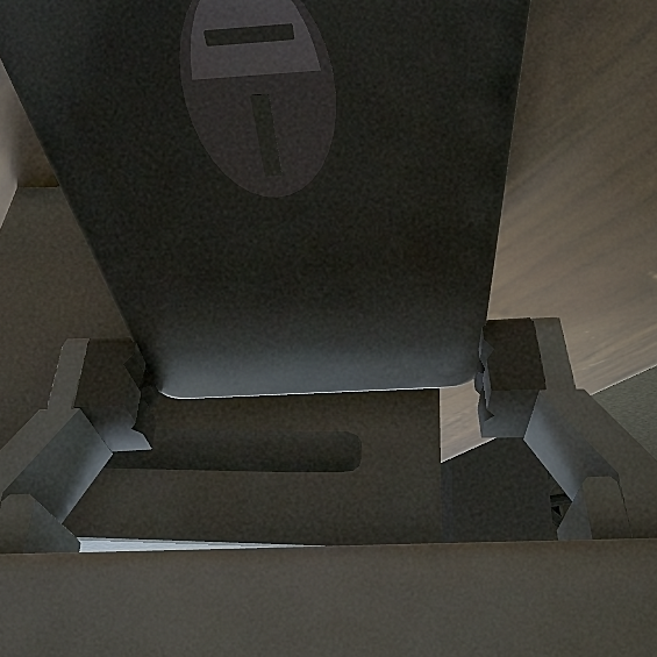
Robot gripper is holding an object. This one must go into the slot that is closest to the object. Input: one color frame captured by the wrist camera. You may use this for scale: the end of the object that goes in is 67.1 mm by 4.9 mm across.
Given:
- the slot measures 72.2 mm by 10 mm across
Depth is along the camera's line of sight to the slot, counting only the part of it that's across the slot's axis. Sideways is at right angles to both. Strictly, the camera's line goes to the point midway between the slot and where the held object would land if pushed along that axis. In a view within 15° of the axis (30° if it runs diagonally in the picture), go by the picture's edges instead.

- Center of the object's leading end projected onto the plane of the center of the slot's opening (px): (322, 415)

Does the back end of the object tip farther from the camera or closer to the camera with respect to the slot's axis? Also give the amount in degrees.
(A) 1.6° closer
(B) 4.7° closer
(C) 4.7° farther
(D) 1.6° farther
C

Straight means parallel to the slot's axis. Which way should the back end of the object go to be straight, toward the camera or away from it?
Toward the camera, by 4.7°.
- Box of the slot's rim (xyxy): [45, 427, 361, 472]

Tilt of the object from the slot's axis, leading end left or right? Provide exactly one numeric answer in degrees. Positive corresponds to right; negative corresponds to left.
-2.8

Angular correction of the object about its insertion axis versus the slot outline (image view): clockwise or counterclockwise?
clockwise

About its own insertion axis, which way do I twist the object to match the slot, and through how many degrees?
Clockwise, through 4.0 degrees.
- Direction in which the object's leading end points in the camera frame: [0.09, 0.60, 0.80]
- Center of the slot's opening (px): (199, 449)
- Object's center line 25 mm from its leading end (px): (303, 308)
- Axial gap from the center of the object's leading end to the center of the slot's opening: 12 mm
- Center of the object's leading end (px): (316, 388)
